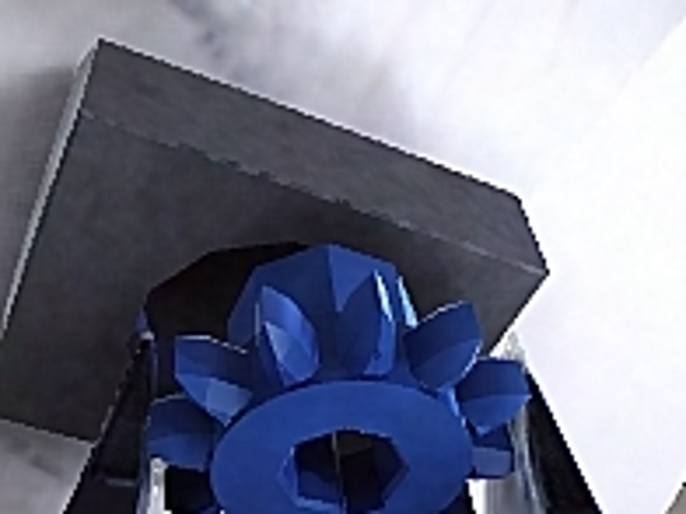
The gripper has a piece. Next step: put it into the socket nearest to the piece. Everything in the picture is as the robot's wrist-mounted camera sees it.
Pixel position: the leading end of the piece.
x=322, y=317
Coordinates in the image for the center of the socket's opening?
x=270, y=356
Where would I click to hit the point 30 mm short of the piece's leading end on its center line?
x=343, y=473
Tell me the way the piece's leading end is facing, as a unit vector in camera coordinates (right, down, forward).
[-0.17, -0.63, 0.76]
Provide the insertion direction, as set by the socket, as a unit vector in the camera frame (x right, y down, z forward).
[-0.17, -0.62, 0.77]
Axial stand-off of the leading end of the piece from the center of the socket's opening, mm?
6.3 mm
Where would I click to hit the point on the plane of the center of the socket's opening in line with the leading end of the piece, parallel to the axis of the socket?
x=318, y=290
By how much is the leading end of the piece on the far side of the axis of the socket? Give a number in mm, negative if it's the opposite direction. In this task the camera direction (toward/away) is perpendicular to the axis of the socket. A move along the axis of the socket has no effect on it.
-13.0
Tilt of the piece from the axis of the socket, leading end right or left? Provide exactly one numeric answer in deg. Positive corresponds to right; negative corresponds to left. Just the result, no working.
0
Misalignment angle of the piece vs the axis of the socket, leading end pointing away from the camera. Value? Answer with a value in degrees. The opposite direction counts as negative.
-1
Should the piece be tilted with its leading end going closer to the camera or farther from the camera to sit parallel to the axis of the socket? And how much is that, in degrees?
farther, 1 degree
